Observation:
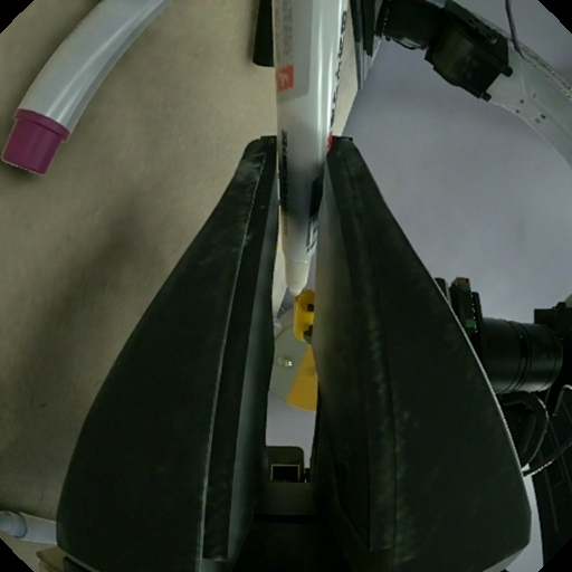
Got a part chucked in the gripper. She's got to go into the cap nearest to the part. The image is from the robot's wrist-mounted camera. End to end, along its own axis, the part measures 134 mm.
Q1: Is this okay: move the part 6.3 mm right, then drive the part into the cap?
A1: Yes. It's already straight, so go ahead.

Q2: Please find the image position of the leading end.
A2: (295, 295)

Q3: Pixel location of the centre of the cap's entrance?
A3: (310, 301)

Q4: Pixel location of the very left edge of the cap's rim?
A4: (298, 299)

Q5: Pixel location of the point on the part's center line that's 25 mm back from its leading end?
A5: (297, 263)

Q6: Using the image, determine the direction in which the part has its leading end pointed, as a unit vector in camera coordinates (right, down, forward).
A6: [0.00, 0.46, 0.89]

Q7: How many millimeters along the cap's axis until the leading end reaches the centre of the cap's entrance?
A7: 0.8 mm

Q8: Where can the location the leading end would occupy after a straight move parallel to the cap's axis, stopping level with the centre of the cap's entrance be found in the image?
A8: (295, 296)
